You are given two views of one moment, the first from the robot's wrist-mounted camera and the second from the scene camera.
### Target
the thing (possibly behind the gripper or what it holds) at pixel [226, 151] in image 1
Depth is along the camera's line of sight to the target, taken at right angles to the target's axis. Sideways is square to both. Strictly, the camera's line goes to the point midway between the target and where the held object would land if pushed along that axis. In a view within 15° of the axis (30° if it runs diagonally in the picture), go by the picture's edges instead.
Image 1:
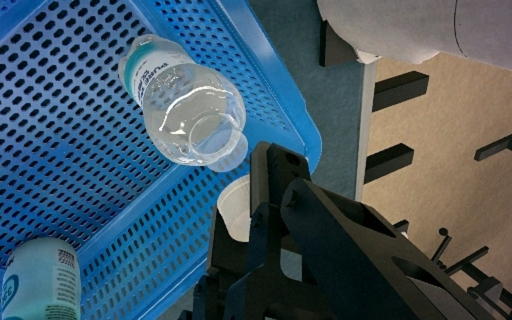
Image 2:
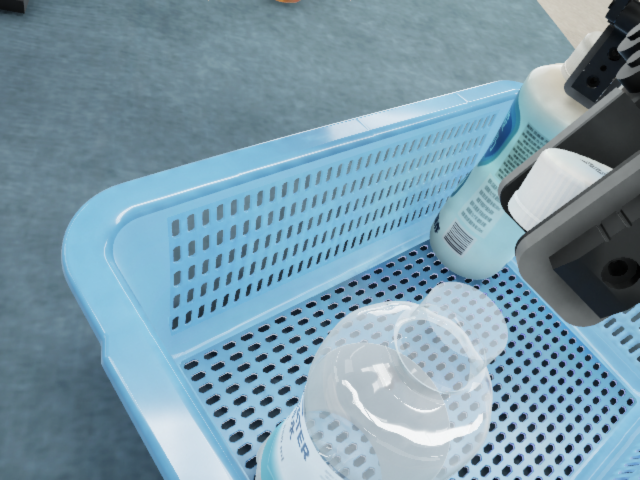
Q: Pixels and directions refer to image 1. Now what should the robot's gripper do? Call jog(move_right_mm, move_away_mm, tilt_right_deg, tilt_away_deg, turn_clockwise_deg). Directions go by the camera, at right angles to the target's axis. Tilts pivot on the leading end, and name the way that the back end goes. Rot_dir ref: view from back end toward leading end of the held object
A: jog(4.1, 2.9, 14, -13, 0)
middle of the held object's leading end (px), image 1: [251, 194]
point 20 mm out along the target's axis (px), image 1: [243, 170]
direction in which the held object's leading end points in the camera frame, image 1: [-0.35, -0.73, 0.58]
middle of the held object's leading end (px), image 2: [569, 234]
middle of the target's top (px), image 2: [467, 318]
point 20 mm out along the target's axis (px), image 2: [506, 277]
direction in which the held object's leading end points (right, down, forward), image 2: [-0.34, 0.82, 0.46]
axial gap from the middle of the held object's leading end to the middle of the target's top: 38.6 mm
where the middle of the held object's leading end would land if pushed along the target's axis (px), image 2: [483, 321]
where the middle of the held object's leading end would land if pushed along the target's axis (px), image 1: [217, 153]
